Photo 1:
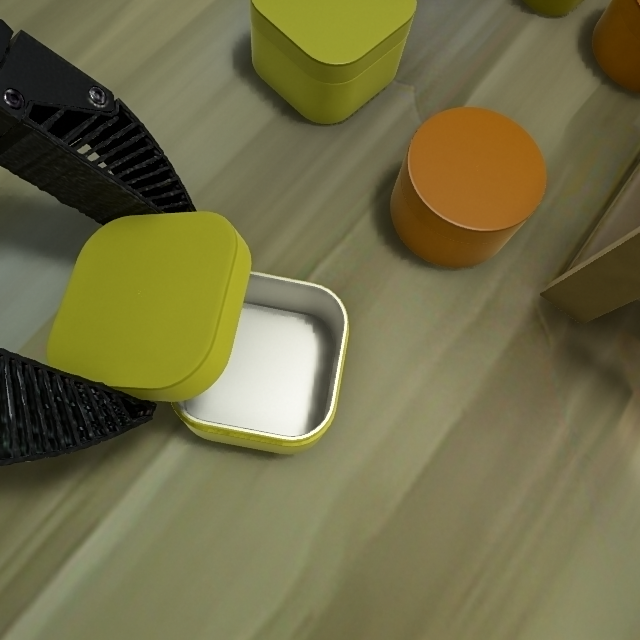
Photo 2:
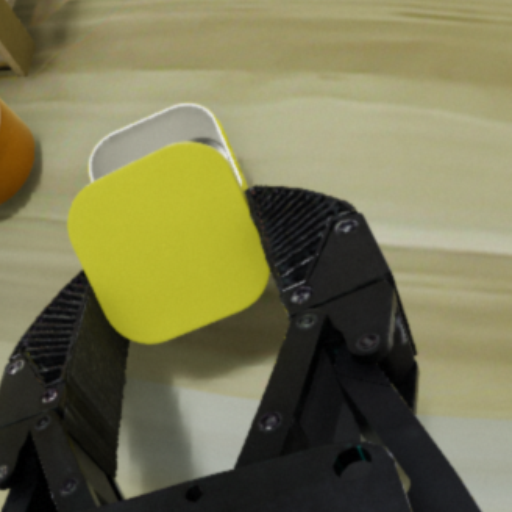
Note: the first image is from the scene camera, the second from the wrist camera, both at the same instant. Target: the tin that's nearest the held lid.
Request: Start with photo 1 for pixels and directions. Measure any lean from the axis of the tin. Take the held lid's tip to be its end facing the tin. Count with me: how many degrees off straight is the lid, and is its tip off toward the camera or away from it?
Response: 15.8 degrees, toward the camera.
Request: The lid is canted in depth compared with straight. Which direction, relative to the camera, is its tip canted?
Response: Toward the camera
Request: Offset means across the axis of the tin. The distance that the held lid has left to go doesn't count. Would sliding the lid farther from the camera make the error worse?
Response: Yes
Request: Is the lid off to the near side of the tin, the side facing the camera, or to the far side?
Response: far
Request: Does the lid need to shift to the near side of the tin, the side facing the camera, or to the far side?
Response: near
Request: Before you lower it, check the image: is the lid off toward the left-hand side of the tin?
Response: Yes
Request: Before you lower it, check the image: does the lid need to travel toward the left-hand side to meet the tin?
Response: No
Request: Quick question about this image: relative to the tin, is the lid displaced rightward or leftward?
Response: It's displaced leftward.
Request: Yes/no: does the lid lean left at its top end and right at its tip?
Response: yes
